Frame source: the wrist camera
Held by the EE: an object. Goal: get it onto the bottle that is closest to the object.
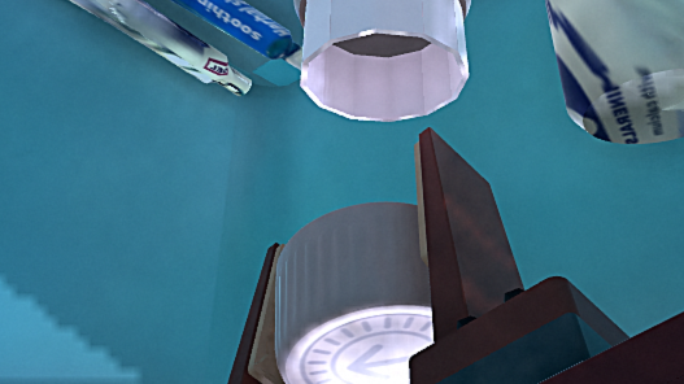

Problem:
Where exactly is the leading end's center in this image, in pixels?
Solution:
[374, 267]
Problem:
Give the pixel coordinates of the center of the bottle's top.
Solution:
[383, 80]
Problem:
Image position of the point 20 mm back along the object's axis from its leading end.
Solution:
[384, 345]
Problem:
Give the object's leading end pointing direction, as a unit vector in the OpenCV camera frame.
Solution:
[-0.09, -0.61, 0.78]
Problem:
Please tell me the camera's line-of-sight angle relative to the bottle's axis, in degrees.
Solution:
57°
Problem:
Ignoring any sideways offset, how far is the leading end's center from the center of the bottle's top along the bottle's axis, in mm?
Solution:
39.0 mm
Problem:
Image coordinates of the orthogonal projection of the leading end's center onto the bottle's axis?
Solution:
[385, 238]
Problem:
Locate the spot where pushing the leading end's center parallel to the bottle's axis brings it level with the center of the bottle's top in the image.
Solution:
[373, 125]
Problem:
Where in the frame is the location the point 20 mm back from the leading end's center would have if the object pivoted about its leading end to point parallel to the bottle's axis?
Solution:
[374, 357]
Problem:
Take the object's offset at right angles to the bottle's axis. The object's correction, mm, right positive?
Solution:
2.6 mm
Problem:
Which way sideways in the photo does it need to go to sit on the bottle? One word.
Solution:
right
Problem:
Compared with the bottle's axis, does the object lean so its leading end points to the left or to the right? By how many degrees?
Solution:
left, 6°
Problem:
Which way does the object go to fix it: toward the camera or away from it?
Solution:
Toward the camera, 22.2 mm.
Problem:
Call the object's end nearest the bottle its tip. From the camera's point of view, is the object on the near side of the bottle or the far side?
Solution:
The far side.
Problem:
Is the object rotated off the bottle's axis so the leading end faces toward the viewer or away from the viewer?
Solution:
away
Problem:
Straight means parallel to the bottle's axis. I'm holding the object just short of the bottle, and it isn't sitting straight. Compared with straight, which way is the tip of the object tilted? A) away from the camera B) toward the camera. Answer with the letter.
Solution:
A
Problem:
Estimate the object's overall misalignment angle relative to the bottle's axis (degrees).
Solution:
22°
